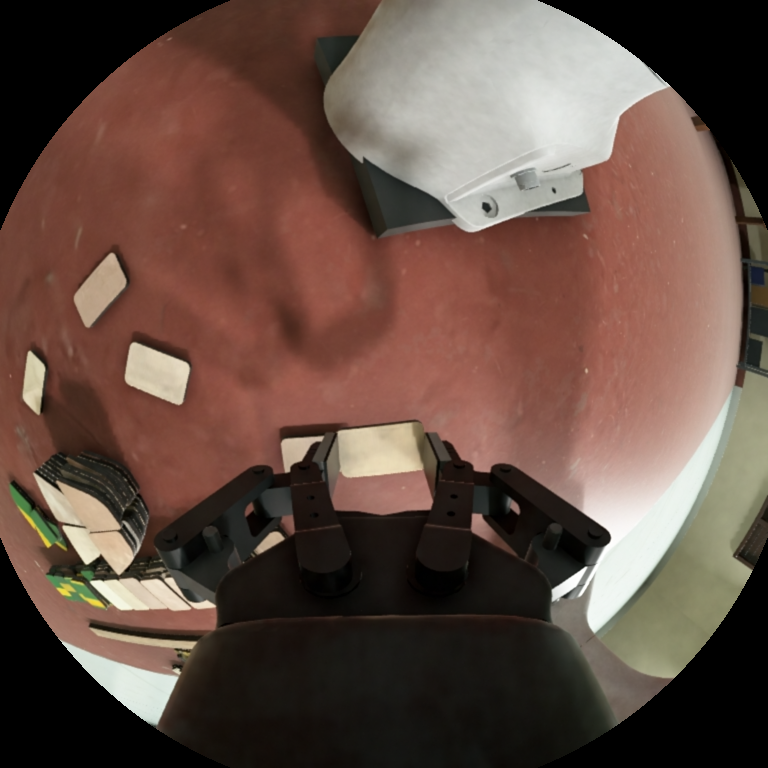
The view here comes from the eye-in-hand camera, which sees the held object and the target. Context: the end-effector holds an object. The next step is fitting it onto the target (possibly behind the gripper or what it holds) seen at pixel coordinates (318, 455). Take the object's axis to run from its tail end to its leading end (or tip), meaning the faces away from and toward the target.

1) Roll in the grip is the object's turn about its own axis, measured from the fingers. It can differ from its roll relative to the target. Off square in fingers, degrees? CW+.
-6°
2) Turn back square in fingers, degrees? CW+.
+6°
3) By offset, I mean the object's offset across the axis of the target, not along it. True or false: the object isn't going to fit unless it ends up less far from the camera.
False
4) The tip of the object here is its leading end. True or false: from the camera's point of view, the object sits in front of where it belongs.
True
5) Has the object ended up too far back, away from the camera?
No
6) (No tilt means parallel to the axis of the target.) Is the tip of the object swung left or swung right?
It's swung right.
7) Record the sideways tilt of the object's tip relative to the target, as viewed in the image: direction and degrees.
Right, 14°
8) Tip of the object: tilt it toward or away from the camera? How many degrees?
Toward, 9°
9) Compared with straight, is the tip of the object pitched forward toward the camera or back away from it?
The tip is pitched back away from the camera.
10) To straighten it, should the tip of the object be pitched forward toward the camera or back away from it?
The tip should be pitched forward toward the camera.
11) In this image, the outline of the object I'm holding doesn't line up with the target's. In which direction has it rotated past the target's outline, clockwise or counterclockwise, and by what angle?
Counterclockwise, 7°.
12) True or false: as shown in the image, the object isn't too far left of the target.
True
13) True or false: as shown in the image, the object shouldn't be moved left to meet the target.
False
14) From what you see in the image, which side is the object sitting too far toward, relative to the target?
The right
